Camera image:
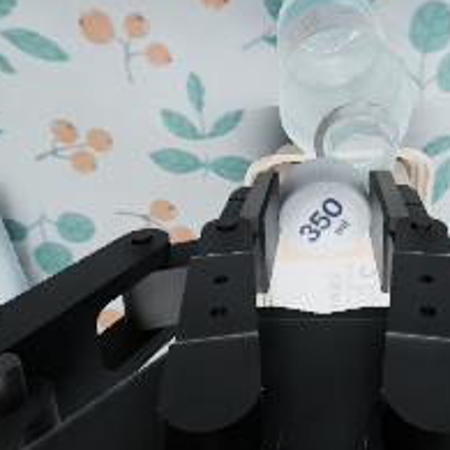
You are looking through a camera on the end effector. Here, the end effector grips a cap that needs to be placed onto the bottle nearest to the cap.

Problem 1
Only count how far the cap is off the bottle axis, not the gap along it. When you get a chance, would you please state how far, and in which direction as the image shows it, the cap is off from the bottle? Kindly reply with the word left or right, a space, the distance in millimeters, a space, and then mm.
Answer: left 15.5 mm
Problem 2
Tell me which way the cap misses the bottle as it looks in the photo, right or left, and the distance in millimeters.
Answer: Left, 15.5 millimeters
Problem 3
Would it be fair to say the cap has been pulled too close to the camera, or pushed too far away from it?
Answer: pushed
